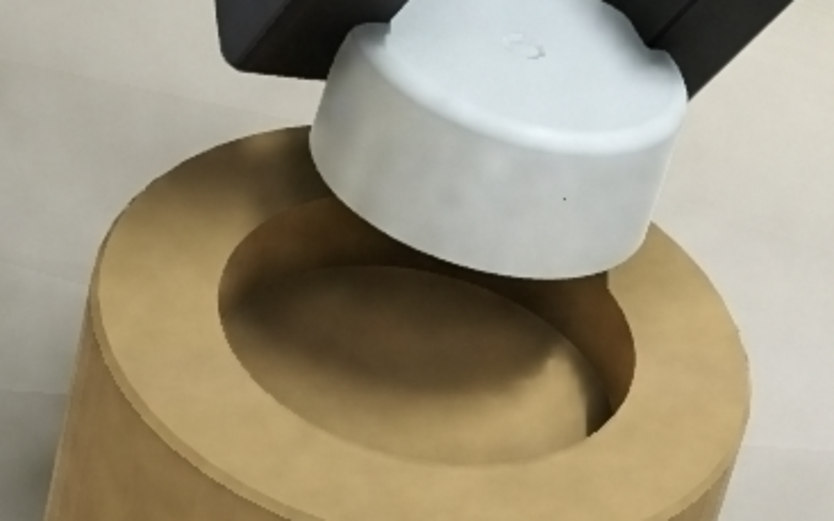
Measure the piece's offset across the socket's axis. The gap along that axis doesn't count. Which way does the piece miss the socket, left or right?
right

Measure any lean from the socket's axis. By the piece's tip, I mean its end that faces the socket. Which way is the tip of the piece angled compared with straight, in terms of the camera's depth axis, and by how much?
Toward the camera, 7°

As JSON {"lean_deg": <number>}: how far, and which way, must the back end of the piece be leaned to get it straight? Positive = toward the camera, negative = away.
{"lean_deg": 7}

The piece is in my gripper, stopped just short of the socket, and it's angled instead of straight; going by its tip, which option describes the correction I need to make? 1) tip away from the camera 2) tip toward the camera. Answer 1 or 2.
1

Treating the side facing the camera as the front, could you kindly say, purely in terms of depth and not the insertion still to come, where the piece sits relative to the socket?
Behind it

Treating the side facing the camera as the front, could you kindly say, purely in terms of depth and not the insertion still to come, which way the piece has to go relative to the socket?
Toward the front

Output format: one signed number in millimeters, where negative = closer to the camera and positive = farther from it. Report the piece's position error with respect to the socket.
8.4

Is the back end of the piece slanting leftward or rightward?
It slants rightward.
